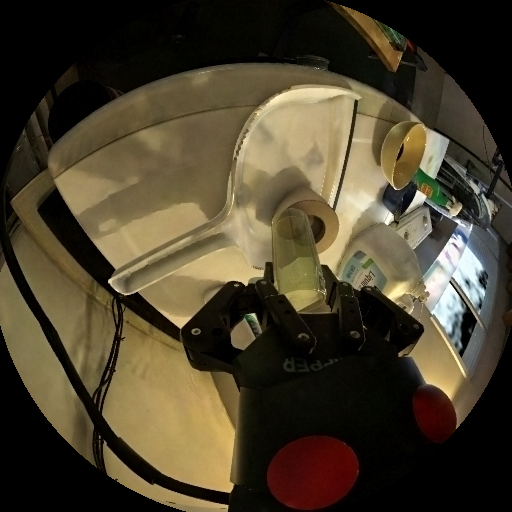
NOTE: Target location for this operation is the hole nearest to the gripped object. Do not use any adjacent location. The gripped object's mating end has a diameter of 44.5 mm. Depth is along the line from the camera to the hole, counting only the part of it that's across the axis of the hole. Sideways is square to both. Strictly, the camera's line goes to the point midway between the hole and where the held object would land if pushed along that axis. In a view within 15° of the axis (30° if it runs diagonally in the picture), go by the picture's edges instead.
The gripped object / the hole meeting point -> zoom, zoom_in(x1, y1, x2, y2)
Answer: zoom_in(160, 170, 330, 340)
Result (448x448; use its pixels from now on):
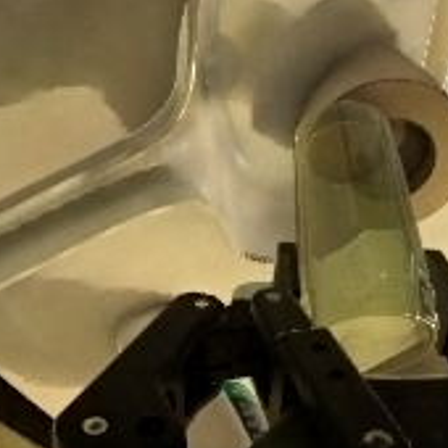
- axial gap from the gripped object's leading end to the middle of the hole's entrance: 4.8 mm
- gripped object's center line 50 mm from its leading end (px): [355, 224]
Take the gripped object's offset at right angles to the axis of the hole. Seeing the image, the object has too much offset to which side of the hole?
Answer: The left
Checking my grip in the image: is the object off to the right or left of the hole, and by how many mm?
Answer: Left, 17.5 mm
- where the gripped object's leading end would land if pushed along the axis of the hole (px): [341, 135]
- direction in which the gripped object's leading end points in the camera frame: [0.04, -0.74, 0.67]
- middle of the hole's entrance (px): [390, 161]
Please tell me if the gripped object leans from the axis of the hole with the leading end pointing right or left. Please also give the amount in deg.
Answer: right, 5 degrees
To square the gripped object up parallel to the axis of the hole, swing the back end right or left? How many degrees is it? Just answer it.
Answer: right, 5 degrees
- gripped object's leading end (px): [343, 140]
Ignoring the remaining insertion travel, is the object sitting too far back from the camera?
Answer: No.
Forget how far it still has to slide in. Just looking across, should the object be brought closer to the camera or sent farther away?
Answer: farther away
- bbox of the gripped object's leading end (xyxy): [293, 99, 392, 177]
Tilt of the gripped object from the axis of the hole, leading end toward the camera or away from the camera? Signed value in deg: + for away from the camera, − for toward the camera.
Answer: -9
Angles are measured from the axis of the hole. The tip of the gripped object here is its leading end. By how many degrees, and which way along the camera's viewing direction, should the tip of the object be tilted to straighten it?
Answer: 9° away from the camera
